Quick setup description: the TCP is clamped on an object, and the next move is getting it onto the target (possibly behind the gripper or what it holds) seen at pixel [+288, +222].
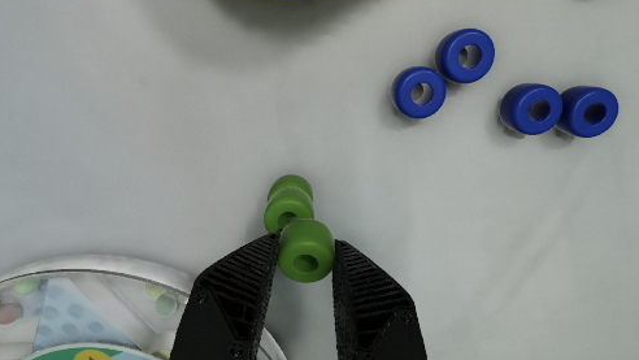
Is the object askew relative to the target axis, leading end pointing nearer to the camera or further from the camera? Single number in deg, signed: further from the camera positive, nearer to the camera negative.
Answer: -13

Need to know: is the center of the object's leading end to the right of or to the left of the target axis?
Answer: right

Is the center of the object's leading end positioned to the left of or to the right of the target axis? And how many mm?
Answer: right, 10.7 mm

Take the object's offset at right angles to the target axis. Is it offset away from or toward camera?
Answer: Away

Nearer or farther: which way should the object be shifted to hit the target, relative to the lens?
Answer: Nearer

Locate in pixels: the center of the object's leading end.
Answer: [307, 237]

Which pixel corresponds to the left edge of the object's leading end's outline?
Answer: [281, 234]

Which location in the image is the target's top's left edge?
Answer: [264, 219]

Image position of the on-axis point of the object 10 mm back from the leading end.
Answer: [306, 251]

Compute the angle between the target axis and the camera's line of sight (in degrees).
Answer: 26°

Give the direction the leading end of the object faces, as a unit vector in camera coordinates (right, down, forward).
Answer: [0.01, -0.52, 0.85]

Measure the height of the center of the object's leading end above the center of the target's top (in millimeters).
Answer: 12.4 mm

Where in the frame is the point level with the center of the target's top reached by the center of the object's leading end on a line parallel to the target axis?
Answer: [307, 226]

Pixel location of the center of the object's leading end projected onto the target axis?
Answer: [286, 232]
